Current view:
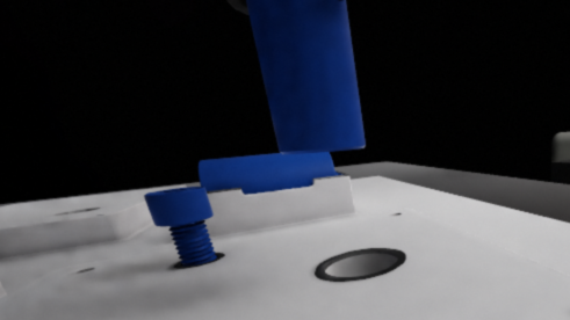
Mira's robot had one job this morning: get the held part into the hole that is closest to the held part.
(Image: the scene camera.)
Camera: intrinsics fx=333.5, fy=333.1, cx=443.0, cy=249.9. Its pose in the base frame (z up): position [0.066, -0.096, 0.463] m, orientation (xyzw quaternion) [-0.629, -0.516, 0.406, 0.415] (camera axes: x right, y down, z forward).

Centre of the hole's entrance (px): (361,262)
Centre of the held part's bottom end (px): (324,151)
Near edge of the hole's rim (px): (365,275)
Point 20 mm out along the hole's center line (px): (346,177)
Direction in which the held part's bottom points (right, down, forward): [0.07, 0.94, 0.33]
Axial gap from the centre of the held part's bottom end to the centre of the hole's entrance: 25.9 mm
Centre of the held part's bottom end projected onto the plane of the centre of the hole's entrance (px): (347,271)

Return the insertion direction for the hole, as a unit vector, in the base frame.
[0.00, 0.00, -1.00]

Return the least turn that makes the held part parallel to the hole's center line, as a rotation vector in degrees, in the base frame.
[1, 0, 0]

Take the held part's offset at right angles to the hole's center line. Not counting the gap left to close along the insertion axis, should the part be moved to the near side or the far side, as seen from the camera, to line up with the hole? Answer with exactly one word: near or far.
far

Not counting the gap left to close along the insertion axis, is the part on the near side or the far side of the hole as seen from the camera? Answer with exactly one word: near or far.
near

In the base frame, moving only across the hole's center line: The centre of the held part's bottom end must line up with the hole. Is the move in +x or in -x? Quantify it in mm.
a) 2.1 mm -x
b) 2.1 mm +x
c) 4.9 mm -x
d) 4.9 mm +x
c

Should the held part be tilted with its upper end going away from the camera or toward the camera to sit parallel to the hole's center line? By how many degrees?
1 deg away
